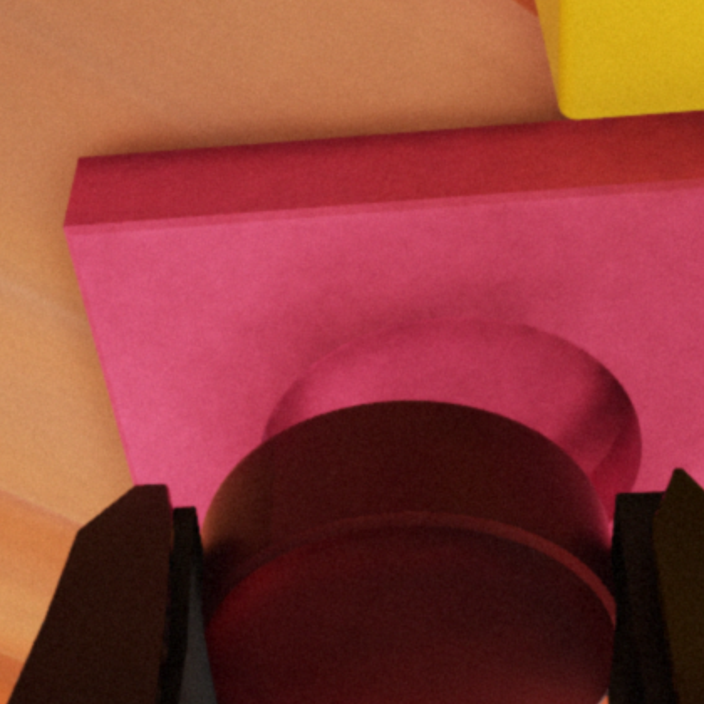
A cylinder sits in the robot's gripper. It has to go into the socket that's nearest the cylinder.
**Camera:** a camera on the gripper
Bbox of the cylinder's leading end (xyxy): [204, 391, 605, 664]
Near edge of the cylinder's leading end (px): [391, 392]
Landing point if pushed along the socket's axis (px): [399, 433]
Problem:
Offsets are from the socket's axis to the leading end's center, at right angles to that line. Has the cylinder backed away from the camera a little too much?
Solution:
No
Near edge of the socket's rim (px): [442, 317]
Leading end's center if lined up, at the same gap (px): [460, 573]
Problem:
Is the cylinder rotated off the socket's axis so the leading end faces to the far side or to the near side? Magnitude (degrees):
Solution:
Near side, 0.2°
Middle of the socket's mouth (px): [450, 466]
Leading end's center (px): [404, 540]
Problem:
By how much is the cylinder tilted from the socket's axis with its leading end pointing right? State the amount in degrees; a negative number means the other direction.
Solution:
0.7
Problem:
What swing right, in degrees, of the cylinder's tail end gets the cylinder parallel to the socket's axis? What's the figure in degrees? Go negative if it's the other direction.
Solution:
0.7
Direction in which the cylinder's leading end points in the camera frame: [-0.03, -0.68, 0.73]
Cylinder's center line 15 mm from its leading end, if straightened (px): [410, 654]
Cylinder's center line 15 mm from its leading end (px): [409, 655]
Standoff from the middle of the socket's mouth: 16.3 mm
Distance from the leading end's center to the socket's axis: 8.0 mm
